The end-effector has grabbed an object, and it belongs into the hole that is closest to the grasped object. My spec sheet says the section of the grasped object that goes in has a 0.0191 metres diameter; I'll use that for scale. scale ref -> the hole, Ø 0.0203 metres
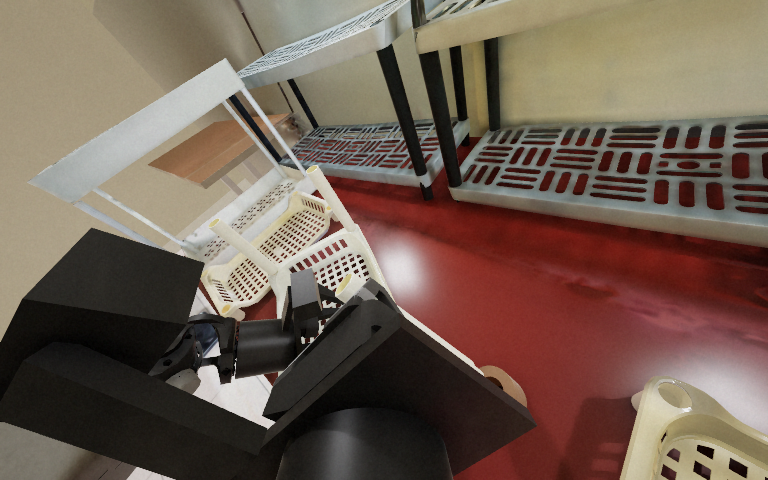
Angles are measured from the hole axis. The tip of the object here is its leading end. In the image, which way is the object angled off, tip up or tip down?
Tip down
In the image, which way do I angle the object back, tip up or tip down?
Tip up
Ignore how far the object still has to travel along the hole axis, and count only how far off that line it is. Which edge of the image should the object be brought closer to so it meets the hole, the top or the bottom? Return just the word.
bottom
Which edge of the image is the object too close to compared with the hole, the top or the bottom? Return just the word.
top
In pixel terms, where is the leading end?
(476, 378)
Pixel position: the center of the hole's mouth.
(491, 389)
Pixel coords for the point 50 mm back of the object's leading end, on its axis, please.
(436, 349)
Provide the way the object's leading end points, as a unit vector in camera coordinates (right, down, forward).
[0.74, 0.61, 0.27]
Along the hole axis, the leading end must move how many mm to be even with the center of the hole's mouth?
29.2 mm
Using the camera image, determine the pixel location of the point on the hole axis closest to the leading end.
(479, 380)
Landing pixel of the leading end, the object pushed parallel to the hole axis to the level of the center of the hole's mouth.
(488, 387)
